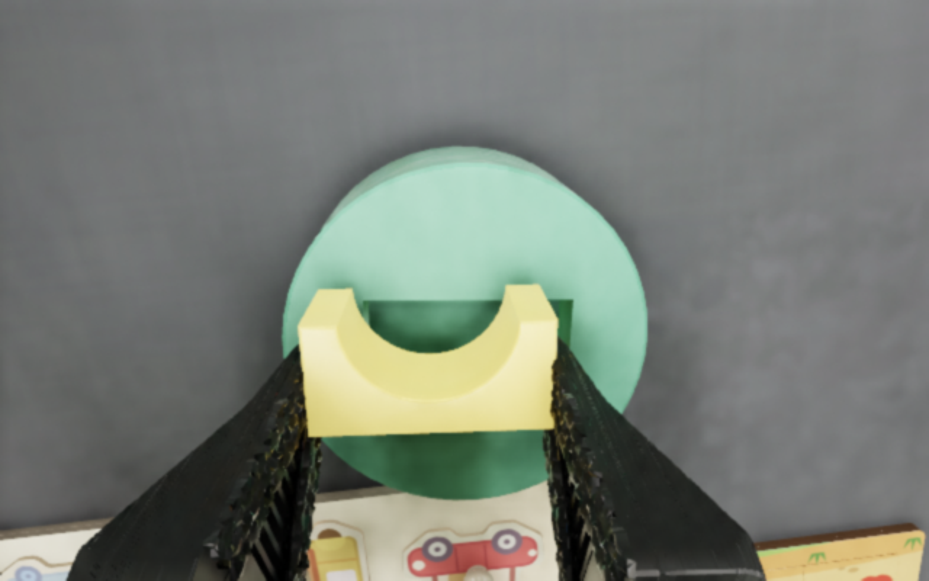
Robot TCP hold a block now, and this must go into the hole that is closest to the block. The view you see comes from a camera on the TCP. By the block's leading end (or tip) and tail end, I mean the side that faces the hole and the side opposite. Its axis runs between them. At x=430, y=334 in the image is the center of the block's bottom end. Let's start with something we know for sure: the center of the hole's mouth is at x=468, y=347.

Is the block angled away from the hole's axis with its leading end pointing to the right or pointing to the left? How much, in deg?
0.6° right
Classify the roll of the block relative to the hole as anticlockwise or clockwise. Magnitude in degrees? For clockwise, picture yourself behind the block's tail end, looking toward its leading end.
1.5° anticlockwise
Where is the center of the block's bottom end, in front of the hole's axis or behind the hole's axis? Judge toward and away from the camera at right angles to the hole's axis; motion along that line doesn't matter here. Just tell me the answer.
in front
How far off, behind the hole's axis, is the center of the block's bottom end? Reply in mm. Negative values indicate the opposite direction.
-9.1
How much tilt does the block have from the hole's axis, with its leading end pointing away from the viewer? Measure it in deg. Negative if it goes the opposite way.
1.1
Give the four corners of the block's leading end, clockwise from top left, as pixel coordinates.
x=319, y=288, x=538, y=283, x=535, y=377, x=327, y=384
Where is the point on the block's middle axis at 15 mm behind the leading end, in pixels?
x=430, y=356
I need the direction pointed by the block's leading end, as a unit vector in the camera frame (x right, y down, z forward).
[-0.05, -0.30, 0.95]
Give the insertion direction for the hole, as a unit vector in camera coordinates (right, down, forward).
[-0.06, -0.32, 0.95]
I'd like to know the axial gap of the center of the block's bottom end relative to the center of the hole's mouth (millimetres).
8.9
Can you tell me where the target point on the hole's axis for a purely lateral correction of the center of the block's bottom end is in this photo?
x=470, y=361
